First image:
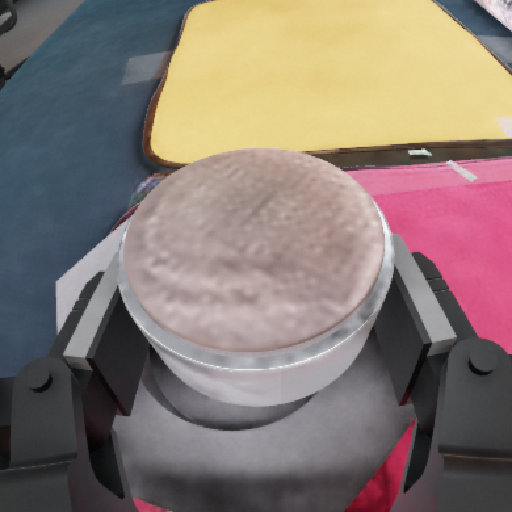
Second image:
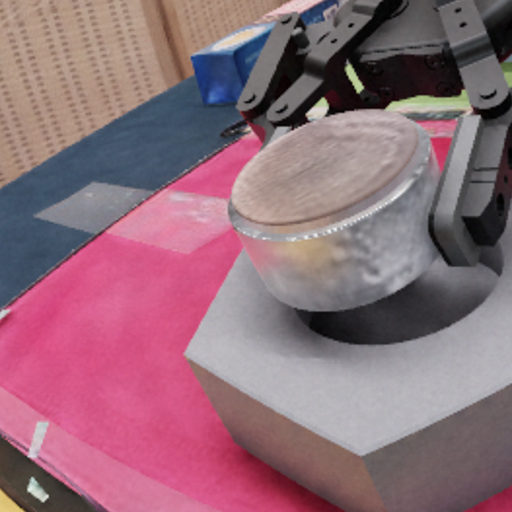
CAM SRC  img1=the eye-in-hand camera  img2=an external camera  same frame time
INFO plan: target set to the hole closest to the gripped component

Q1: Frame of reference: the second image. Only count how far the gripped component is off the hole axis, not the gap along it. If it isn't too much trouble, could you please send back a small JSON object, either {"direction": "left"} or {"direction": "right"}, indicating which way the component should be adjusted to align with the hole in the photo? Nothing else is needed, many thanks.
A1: {"direction": "right"}
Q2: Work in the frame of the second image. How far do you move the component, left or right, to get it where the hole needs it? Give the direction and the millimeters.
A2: 8.6 mm right
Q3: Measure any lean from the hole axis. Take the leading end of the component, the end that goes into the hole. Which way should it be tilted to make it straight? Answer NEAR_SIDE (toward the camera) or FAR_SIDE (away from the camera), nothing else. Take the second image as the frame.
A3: NEAR_SIDE
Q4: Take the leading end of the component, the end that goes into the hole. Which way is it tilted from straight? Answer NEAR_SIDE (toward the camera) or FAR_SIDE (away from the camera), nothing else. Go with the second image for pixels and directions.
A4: FAR_SIDE
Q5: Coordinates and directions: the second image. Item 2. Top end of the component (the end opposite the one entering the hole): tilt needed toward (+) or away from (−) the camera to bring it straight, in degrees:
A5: -4°
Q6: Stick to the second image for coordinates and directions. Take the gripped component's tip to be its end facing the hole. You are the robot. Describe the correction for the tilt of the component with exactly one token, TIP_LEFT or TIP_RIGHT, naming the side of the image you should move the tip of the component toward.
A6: TIP_LEFT
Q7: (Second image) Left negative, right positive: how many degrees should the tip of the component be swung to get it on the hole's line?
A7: -6°
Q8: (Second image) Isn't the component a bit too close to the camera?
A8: No
